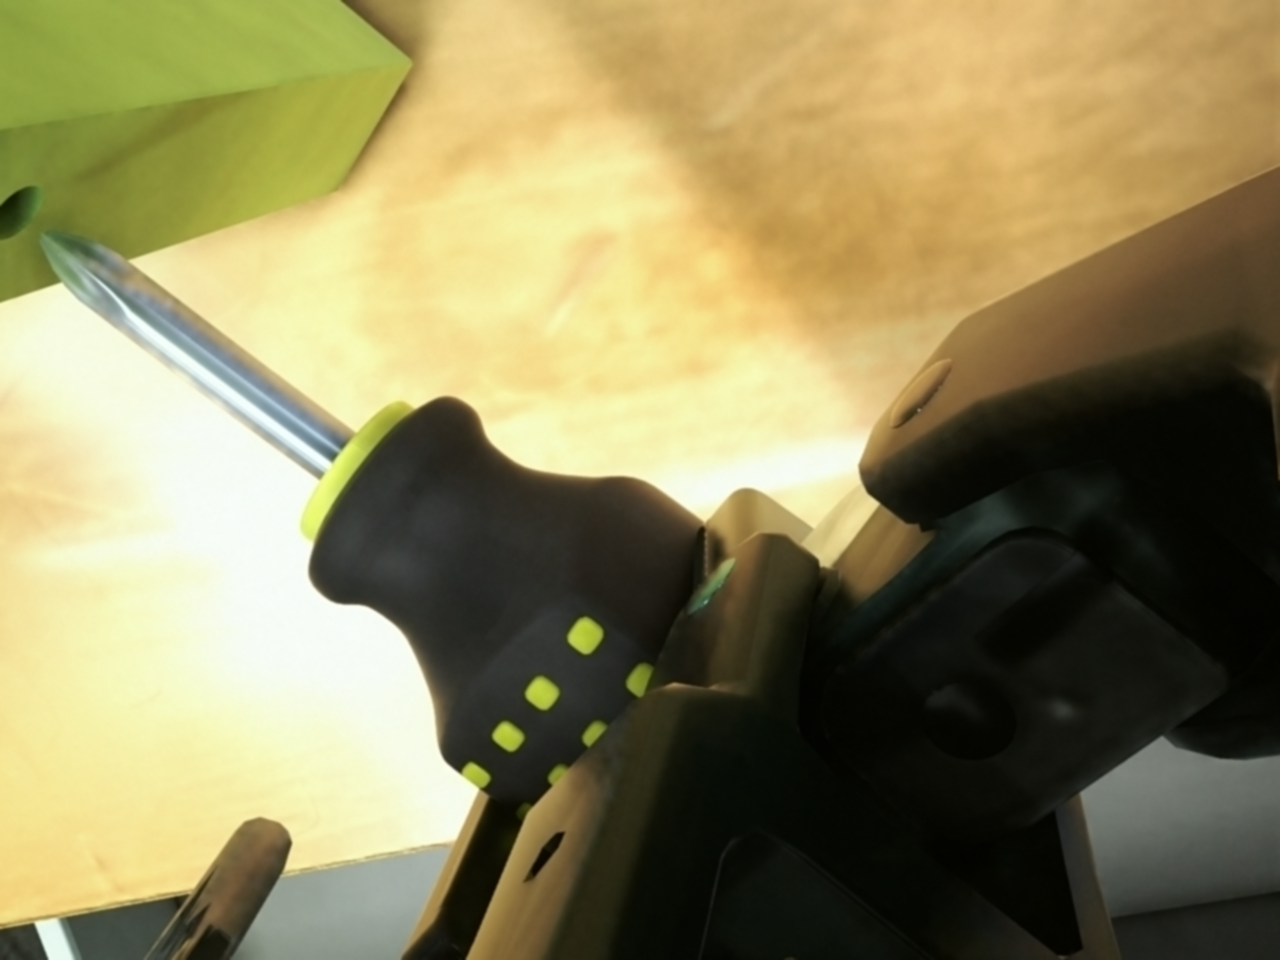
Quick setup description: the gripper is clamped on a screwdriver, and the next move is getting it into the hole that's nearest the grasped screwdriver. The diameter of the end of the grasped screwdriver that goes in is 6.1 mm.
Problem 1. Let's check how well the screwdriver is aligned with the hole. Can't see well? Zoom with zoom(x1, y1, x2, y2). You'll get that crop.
zoom(0, 90, 310, 400)
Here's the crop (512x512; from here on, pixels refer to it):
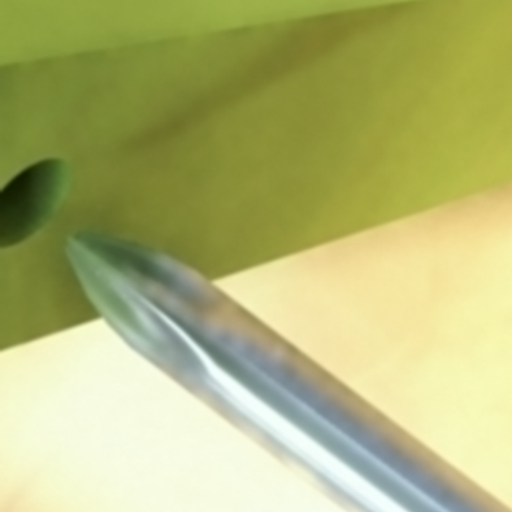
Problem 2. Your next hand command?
Tilt the screwdriver's tail end 2° toward the bottom of the picture and 3° further from the camera, pivoting on its leading end. Then push it straight in.
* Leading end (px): (73, 240)
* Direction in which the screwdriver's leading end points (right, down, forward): [-0.80, -0.60, 0.01]
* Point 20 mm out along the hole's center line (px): (285, 414)
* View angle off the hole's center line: 64°
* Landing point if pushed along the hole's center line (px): (29, 205)
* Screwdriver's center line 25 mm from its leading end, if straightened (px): (393, 502)
